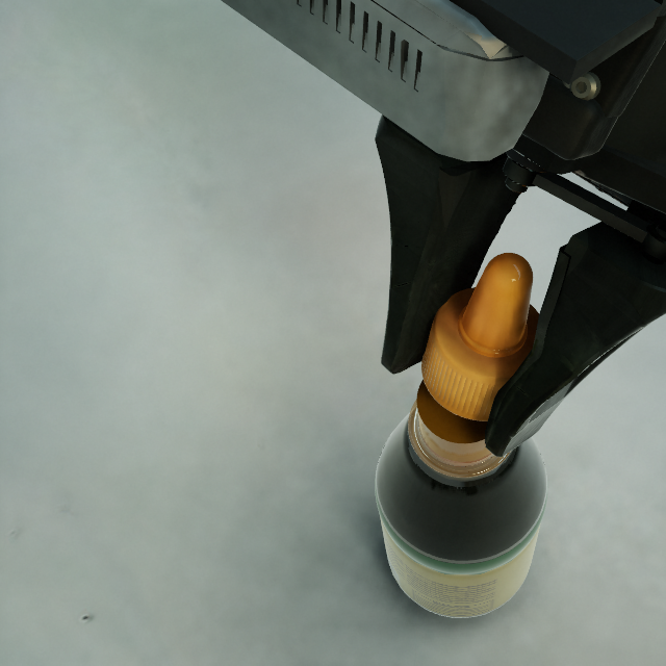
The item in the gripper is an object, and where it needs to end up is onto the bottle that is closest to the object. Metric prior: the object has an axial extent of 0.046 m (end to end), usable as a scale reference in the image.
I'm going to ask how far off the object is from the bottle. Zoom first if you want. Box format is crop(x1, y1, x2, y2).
crop(300, 170, 630, 500)
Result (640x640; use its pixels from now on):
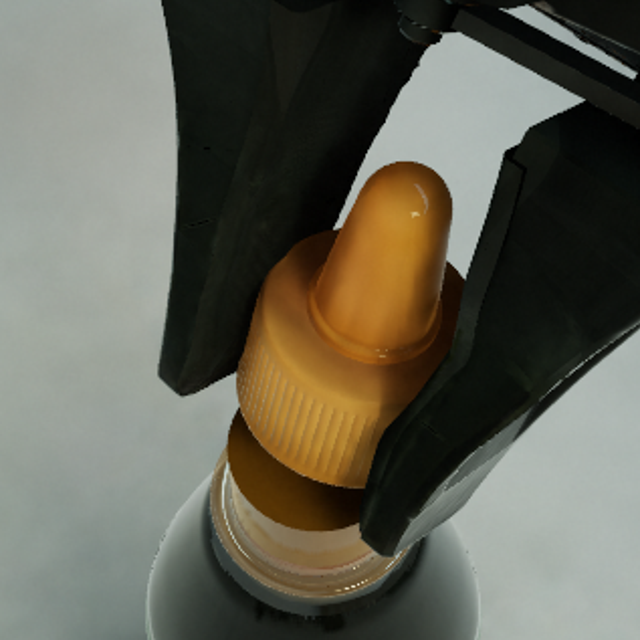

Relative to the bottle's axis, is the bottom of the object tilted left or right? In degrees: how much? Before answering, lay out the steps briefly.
Bottom at (346, 395)
30 mm back along its center line: (387, 262)
If it were straight, that would be at (351, 296)
The difference has a component of 35.0 px right
At about 7.97 px/mm, that's 35.0 / 7.97 = 4.4 mm
Its back end leans asin(4.4 / 30) = 8° that way, so its bottom points left
Final answer: left, 8 deg

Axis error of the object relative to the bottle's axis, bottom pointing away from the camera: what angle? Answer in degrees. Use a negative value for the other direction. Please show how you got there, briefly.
Bottom at (346, 395)
30 mm back along its center line: (387, 262)
If it were straight, that would be at (351, 296)
The difference has a component of 38.4 px farther from the camera
At about 7.0 px/mm, that's 38.4 / 7.0 = 5.5 mm
Its back end leans asin(5.5 / 30) = 11° that way, so its bottom points closer to the camera
Final answer: -11

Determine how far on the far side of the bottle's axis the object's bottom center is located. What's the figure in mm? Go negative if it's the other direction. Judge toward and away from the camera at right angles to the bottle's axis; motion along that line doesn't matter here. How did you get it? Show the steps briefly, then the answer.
Bottom at (346, 395), bottle at (316, 447)
Gap along the axis ≈ 6.2 mm
Pushed straight on, it lands at (345, 413)
Its miss has a component of 35.6 px farther from the camera
Scale that way ≈ 6.52 px/mm
Offset = 35.6 / 6.52 = 5.5 mm
Final answer: 5.5

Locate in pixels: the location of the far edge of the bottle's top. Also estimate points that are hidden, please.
(320, 365)

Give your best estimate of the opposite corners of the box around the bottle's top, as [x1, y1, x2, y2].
[227, 366, 408, 531]

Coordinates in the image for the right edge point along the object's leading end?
(456, 409)

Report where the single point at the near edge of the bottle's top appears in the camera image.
(313, 532)

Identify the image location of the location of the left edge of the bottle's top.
(226, 442)

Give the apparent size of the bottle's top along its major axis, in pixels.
182 px

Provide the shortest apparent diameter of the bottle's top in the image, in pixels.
164 px

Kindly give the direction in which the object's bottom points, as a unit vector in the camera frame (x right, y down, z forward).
[-0.07, 0.59, 0.80]

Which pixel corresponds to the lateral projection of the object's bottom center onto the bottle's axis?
(317, 429)
